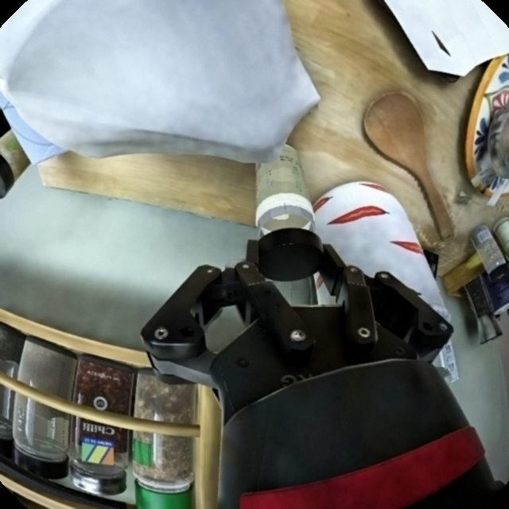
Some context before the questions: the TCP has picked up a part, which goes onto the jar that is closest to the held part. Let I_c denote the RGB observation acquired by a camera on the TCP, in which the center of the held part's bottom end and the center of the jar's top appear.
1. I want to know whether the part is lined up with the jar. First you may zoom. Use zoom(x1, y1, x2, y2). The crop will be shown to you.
zoom(240, 180, 350, 290)
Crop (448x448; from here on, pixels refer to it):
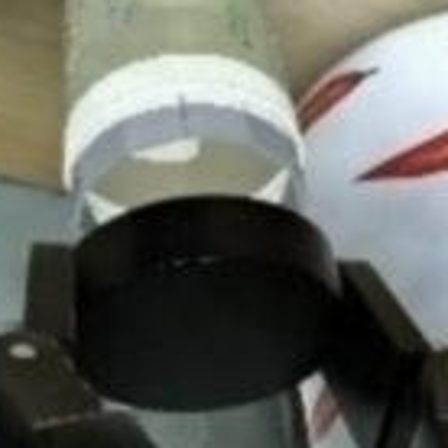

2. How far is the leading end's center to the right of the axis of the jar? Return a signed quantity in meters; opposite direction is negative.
0.000

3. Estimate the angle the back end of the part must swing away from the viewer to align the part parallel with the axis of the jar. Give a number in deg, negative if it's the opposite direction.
-0.1
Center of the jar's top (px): (190, 216)
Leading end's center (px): (196, 285)
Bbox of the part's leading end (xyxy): [56, 194, 334, 358]
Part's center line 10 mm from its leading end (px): (202, 331)
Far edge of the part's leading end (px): (204, 357)
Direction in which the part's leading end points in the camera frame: [-0.01, -0.82, 0.57]
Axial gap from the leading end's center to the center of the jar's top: 0.015 m
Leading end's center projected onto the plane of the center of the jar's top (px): (189, 223)
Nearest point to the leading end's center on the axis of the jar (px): (197, 279)
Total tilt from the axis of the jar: 0.6°
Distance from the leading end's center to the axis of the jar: 0.002 m
